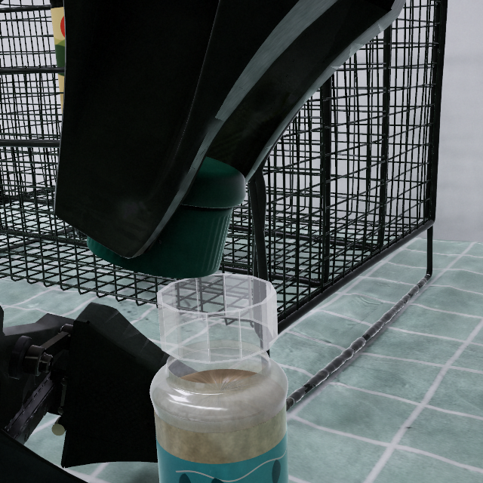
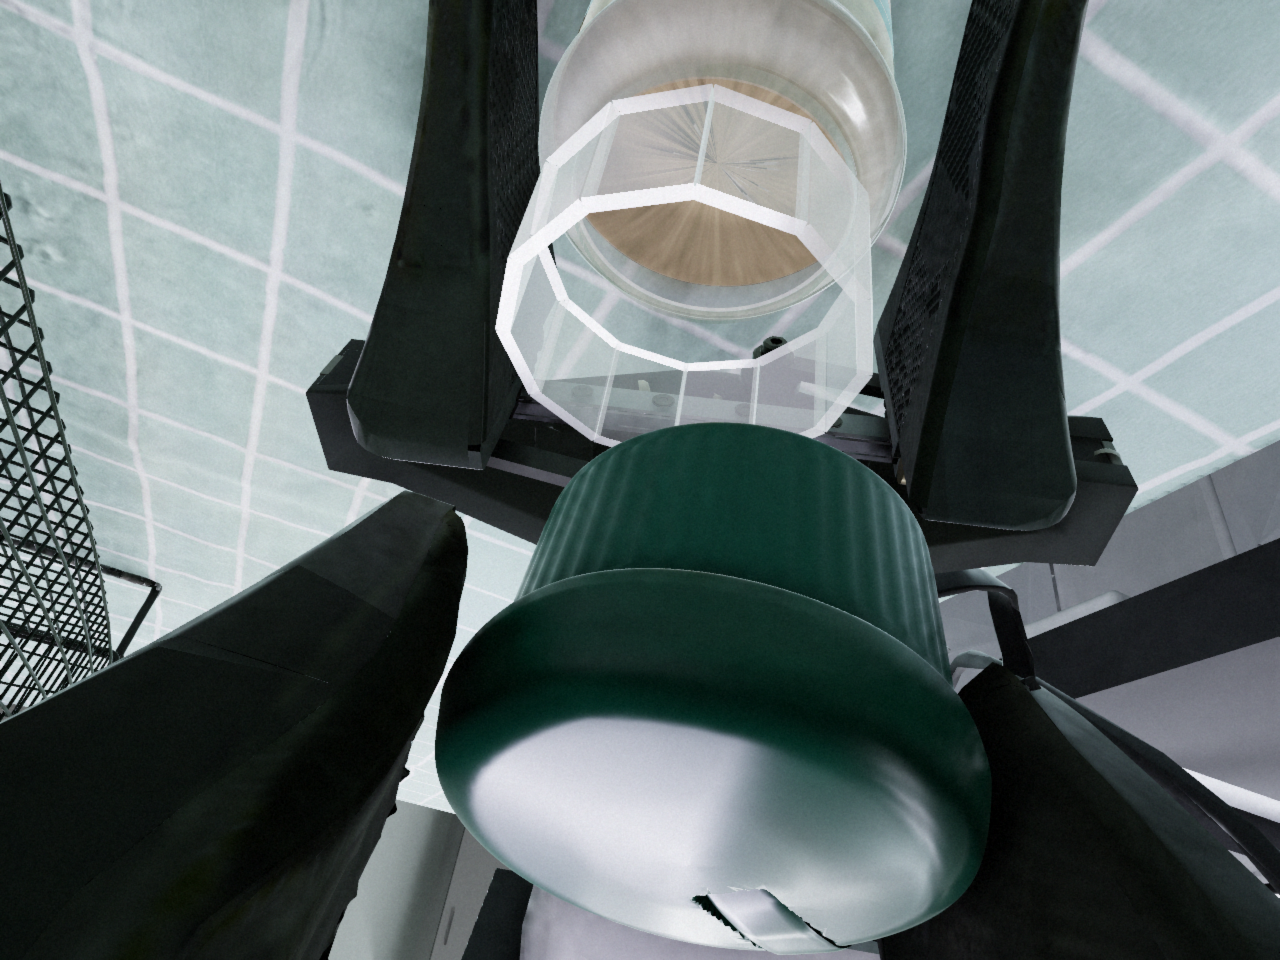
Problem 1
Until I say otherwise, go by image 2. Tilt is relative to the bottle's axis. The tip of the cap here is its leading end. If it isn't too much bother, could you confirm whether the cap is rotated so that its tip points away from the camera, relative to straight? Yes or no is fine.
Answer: Yes

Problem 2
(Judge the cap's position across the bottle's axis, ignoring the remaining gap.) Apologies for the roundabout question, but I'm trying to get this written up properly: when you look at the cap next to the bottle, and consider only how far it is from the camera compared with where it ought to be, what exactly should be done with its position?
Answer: Move it closer to the camera

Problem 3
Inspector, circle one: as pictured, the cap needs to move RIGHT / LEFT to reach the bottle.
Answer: Left

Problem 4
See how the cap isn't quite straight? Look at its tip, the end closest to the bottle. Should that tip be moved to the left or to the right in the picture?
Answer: Left

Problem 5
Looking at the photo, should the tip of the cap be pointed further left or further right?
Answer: It should be pointed further left.
